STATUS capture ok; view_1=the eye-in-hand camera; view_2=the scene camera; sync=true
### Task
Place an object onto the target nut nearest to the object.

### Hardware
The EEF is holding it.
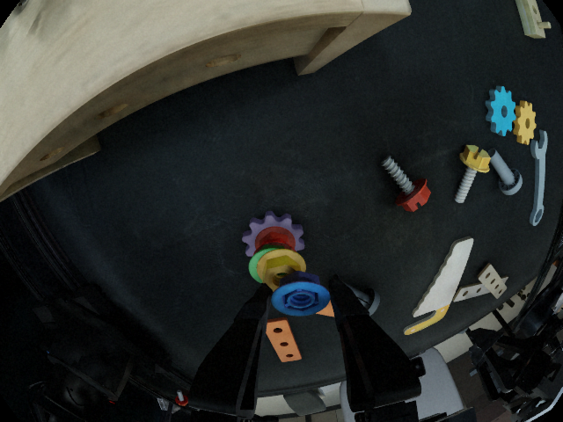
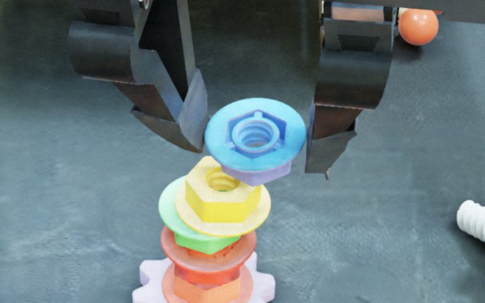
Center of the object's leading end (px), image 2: x=257, y=157
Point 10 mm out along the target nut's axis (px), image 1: x=282, y=290

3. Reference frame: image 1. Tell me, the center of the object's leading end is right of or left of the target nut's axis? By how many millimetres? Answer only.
11 mm right
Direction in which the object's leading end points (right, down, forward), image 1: [0.02, -0.54, 0.84]

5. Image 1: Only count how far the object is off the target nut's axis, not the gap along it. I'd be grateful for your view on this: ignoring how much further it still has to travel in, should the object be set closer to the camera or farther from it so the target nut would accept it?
farther
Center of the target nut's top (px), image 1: x=281, y=280
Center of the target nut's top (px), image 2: x=223, y=178
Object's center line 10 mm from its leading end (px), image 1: x=300, y=297
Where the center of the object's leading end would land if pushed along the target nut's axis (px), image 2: x=256, y=177

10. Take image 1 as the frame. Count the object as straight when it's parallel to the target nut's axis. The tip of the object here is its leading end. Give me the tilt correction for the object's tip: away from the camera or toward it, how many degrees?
Away from the camera, 6°

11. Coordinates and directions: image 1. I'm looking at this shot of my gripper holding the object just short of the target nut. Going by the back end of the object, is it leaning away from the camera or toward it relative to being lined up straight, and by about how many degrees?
Away from the camera, 6°
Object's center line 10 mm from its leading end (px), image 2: x=255, y=138
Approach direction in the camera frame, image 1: [-0.04, -0.44, 0.90]
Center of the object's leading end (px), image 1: x=300, y=284

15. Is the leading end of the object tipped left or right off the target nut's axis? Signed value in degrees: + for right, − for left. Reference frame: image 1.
4

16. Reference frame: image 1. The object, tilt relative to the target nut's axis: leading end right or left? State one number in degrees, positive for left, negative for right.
-4
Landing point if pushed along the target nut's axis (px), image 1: x=298, y=275
